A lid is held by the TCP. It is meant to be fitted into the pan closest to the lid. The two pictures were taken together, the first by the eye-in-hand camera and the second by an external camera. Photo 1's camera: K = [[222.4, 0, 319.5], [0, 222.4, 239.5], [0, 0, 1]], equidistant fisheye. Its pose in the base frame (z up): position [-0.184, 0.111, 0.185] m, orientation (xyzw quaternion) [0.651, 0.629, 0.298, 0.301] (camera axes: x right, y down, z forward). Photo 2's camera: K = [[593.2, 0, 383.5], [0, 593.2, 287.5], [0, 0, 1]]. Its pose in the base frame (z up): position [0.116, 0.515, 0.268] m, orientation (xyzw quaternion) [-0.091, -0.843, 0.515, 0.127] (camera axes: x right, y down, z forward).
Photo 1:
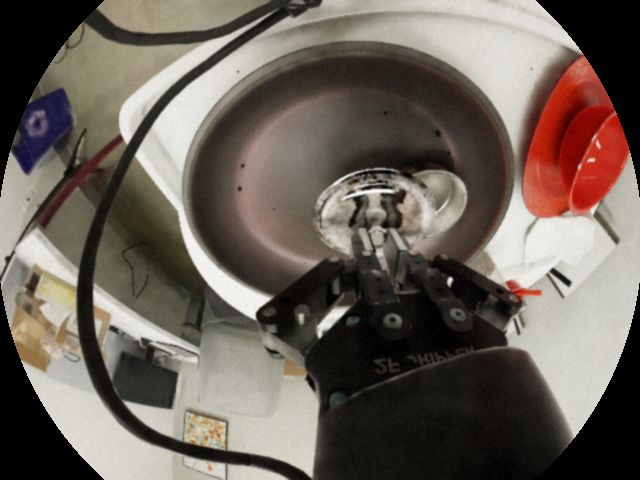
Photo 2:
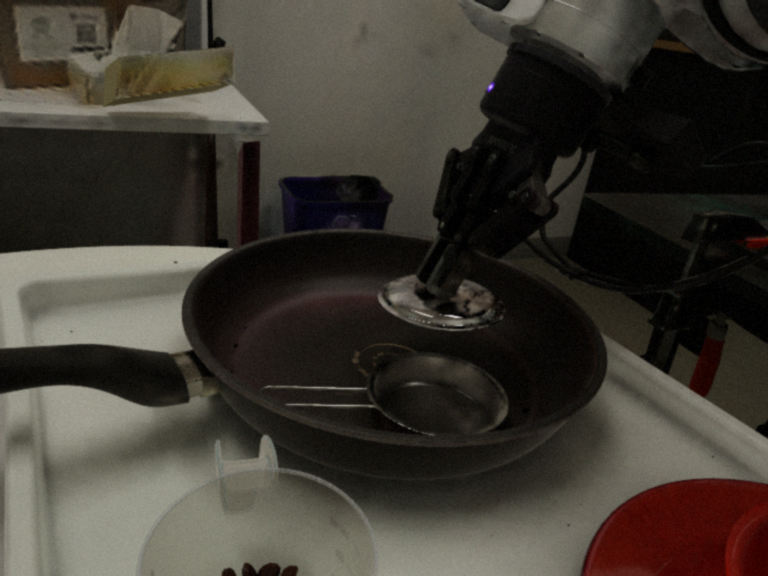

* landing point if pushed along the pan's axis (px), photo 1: [374, 216]
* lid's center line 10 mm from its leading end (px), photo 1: [376, 230]
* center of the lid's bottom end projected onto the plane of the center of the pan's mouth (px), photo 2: [439, 307]
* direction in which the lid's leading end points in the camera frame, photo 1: [0.07, -0.78, 0.63]
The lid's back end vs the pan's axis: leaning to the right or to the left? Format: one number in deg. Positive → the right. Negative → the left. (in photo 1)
-4
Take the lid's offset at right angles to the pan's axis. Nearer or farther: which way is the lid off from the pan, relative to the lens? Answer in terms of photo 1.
Nearer
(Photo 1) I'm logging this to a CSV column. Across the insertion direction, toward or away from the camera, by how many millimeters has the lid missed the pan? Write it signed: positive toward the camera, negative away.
28
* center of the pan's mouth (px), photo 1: [359, 241]
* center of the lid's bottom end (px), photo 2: [440, 302]
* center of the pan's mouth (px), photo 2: [397, 303]
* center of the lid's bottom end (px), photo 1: [375, 220]
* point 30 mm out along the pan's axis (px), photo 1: [363, 270]
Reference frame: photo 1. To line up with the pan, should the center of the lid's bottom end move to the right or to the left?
left
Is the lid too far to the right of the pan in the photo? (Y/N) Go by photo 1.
Y
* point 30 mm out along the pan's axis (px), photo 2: [402, 267]
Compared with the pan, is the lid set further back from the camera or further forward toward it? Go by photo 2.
Further back
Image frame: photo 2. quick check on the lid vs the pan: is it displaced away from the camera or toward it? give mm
away from the camera, 5 mm
